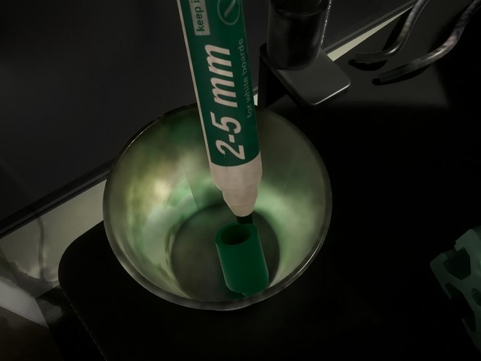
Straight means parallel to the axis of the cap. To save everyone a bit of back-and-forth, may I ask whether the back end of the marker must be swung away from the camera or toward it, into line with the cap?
Away
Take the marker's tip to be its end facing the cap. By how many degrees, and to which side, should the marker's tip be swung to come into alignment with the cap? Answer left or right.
4.6 degrees, right
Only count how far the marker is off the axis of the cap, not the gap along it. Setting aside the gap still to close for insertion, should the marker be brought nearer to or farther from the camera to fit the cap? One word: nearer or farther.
farther
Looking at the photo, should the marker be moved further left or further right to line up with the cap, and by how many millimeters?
Further left, 4.9 mm
